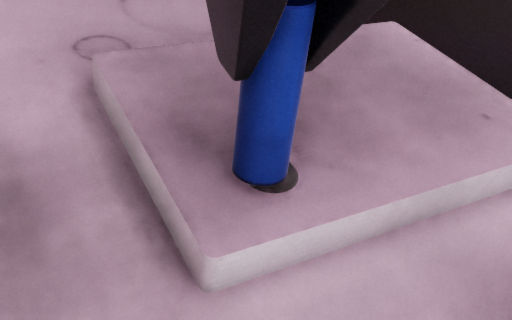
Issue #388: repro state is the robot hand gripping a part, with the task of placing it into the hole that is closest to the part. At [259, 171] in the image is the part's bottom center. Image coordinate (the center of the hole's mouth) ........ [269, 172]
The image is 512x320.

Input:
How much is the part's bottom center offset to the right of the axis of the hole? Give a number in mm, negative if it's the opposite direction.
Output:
-3
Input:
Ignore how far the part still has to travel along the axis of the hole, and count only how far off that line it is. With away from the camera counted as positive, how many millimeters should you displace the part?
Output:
3 mm
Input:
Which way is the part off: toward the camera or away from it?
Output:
Toward the camera, 3 mm.
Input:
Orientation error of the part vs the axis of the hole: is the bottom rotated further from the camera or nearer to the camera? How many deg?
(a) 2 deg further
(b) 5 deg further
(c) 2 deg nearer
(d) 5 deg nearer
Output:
d
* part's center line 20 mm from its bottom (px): [267, 109]
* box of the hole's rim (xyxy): [240, 154, 297, 192]
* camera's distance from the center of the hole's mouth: 15.2 cm
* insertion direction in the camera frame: [-0.14, 0.77, 0.62]
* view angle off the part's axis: 56 deg
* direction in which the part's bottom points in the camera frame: [-0.11, 0.83, 0.55]
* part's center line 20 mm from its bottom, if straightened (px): [270, 113]
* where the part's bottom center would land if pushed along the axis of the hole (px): [258, 176]
